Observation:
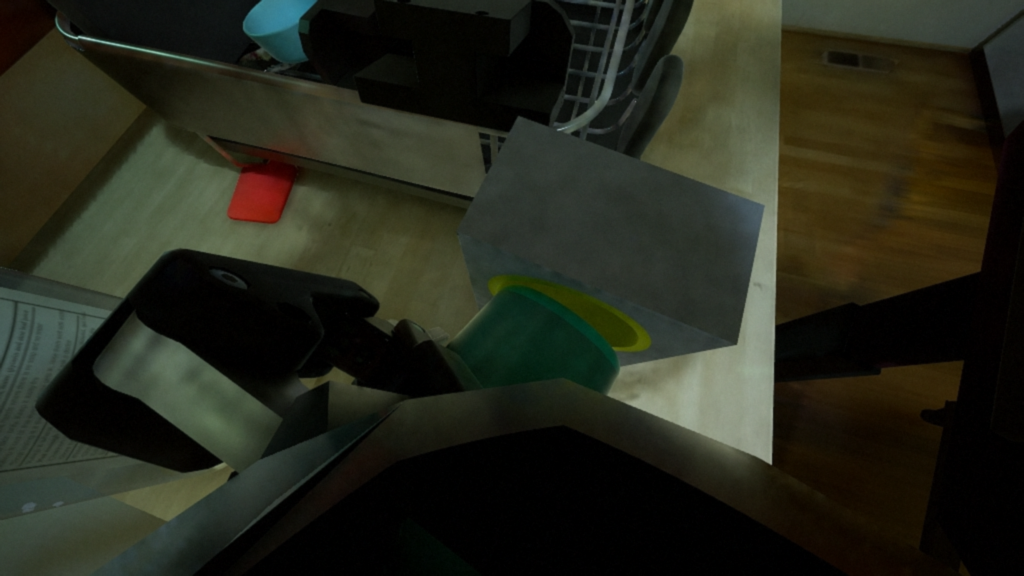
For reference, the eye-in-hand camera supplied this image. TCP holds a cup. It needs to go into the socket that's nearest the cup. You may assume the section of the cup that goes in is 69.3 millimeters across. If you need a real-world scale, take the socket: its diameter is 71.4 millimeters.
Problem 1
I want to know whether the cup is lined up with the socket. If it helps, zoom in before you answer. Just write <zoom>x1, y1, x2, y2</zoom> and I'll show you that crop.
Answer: <zoom>460, 200, 780, 520</zoom>
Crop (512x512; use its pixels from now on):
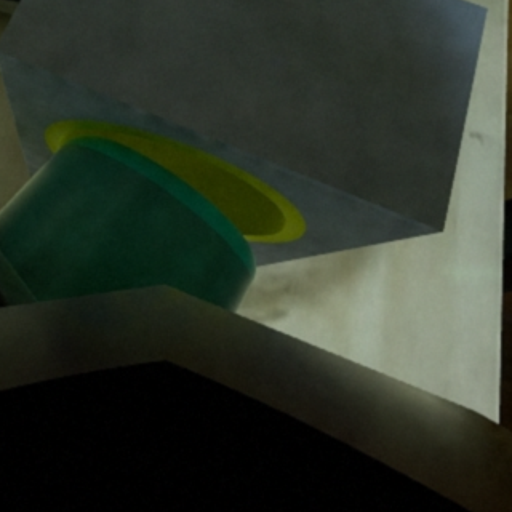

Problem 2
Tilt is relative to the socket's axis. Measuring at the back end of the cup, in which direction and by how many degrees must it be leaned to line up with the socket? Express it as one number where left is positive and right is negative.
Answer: -14°

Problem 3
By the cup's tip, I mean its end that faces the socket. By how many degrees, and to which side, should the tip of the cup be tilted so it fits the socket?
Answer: 14° to the left

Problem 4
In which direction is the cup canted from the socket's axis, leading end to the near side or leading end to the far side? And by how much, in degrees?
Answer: Far side, 2 degrees

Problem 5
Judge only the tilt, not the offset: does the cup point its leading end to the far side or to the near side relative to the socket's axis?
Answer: Far side

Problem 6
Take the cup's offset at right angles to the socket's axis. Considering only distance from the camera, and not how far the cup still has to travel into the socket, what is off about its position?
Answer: It is too close to the camera

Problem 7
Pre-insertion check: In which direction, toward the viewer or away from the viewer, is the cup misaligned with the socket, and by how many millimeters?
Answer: Toward the viewer, 7 mm

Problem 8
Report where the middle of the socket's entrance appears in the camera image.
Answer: (165, 187)

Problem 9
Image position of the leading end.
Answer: (158, 204)

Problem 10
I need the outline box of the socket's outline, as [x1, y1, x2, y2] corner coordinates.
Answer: [59, 129, 285, 235]

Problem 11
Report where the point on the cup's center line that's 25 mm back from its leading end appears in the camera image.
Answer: (107, 275)

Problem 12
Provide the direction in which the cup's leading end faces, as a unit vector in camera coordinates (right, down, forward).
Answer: [0.60, -0.75, 0.27]

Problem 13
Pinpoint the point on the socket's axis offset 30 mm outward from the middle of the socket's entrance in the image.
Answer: (130, 280)

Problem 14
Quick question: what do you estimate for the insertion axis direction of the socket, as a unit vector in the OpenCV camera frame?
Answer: [0.39, -0.87, 0.29]

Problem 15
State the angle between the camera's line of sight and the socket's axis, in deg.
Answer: 74 degrees

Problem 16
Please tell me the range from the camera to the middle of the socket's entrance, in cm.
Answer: 15.9 cm

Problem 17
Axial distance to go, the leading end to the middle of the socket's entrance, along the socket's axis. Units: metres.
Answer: 0.008 m

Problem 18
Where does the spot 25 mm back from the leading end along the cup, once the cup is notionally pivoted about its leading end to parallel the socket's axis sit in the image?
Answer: (126, 286)

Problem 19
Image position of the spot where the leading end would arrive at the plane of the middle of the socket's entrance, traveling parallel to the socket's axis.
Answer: (167, 181)
